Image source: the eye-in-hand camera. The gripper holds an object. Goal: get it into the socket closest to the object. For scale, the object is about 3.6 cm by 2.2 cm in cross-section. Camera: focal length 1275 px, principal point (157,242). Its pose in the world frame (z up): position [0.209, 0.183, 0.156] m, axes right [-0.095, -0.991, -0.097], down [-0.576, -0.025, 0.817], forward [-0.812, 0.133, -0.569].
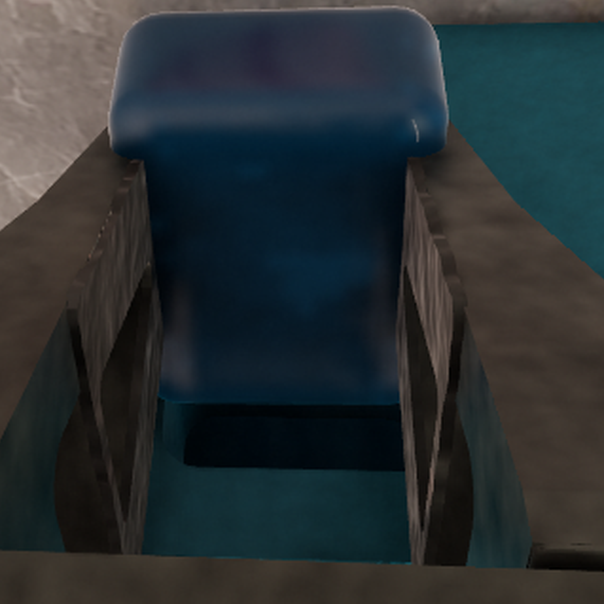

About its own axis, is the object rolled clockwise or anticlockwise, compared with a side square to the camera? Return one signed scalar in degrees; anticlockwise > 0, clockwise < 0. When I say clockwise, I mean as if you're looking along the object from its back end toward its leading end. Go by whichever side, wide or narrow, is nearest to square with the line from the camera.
-1

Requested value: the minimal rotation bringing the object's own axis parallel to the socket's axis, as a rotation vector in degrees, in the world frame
[0, -11, 0]

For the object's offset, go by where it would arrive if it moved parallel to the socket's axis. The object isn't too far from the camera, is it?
Yes, it is.

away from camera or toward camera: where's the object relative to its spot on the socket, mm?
away from camera, 2.4 mm

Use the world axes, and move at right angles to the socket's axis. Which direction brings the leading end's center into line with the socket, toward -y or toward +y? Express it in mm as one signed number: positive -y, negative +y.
2.4

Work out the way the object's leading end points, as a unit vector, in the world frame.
[-0.98, -0.01, 0.19]

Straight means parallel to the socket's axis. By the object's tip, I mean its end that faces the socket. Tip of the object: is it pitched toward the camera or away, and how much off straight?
Toward, 11°

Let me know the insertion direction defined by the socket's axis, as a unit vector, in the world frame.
[-1.00, 0.00, 0.00]

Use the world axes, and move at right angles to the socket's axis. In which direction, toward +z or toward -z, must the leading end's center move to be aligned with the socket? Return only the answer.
+z

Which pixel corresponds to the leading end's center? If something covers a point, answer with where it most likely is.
(282,355)

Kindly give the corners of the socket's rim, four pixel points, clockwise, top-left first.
(170,318), (433,320), (444,472), (159,466)

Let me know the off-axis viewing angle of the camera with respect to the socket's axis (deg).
29 degrees

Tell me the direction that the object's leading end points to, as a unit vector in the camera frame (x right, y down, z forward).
[0.08, 0.72, 0.69]

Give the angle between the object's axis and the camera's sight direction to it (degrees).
41 degrees

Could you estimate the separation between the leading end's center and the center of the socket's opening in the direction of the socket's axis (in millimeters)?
5.7 mm

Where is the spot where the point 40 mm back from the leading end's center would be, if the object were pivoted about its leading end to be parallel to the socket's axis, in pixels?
(277,169)

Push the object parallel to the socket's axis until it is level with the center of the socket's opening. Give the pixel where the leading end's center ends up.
(283,376)
